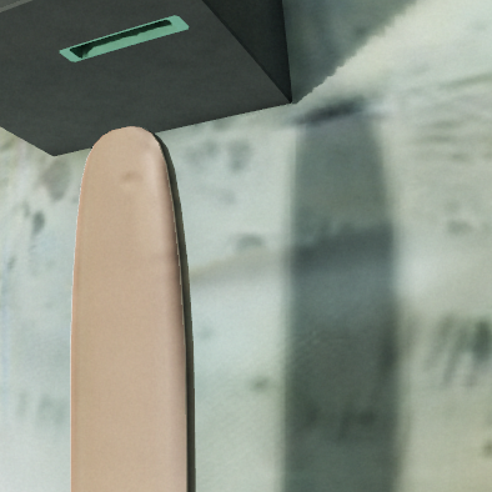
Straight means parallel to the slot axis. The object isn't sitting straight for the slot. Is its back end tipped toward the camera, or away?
Away
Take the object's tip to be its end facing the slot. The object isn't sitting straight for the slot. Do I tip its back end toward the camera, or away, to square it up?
Toward
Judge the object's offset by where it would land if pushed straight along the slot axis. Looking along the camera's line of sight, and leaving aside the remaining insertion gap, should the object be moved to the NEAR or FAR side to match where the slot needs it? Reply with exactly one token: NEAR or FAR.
NEAR
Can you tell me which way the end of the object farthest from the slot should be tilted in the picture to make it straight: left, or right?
Left
